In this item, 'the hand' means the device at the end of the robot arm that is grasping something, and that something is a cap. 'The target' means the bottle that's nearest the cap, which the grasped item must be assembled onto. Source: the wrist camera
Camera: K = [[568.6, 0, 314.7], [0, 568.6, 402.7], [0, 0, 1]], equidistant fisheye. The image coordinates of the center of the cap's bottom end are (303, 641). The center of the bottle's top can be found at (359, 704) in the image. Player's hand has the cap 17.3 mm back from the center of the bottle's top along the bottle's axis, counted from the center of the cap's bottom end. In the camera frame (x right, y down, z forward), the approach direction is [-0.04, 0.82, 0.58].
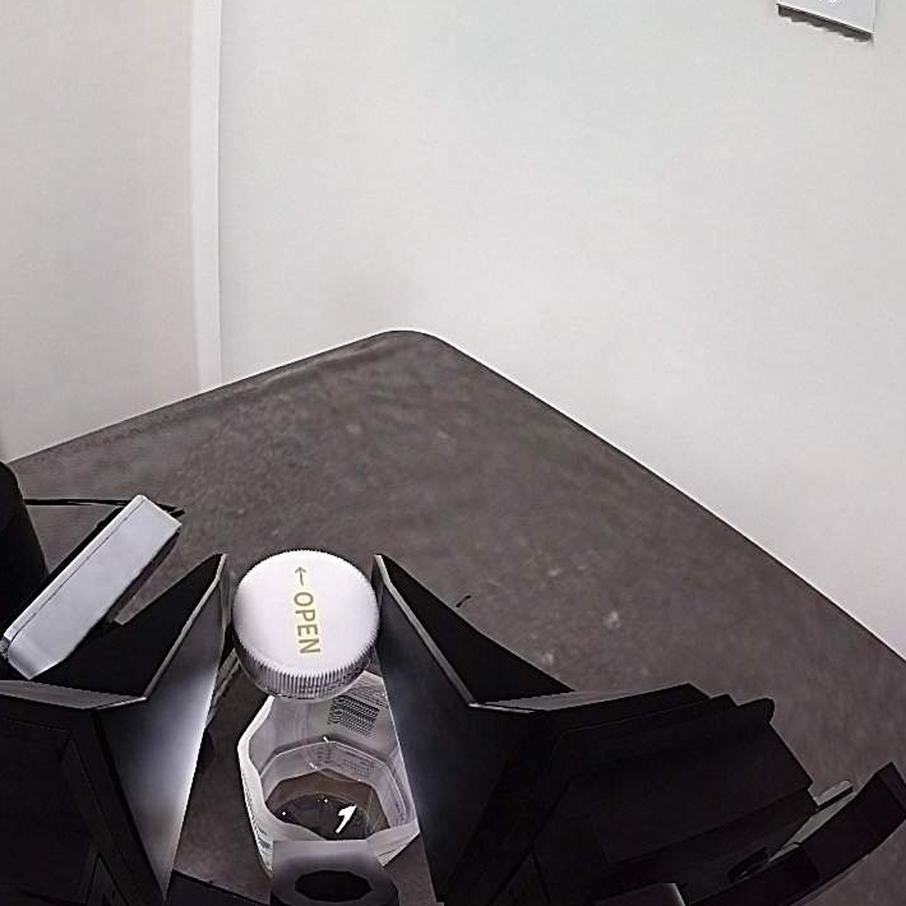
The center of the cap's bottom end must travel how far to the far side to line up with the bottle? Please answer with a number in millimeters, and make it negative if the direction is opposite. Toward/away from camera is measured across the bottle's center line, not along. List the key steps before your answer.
Lower end at (303, 641), bottle at (359, 704)
Gap along the axis ≈ 17.3 mm
Pushed straight on, it lands at (301, 676)
Its miss has a component of 20.3 px to the far side
Scale that way ≈ 3.61 px/mm
Offset = 20.3 / 3.61 = 5.6 mm
Final answer: -5.6
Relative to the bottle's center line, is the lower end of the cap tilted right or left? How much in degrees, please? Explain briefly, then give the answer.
Lower end at (303, 641)
10 mm back along its center line: (305, 620)
If it were straight, that would be at (304, 617)
The difference has a component of 1.4 px right
At about 4.88 px/mm, that's 1.4 / 4.88 = 0.3 mm
Its top leans asin(0.3 / 10) = 2° that way, so its lower end points left
Final answer: 2° left
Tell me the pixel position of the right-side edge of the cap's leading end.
(371, 651)
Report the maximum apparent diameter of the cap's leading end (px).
136
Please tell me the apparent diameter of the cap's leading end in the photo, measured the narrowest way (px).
118
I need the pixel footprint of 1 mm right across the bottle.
4.2
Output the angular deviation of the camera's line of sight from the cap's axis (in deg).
26
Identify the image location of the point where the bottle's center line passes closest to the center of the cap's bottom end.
(368, 672)
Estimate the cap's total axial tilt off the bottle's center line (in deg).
5
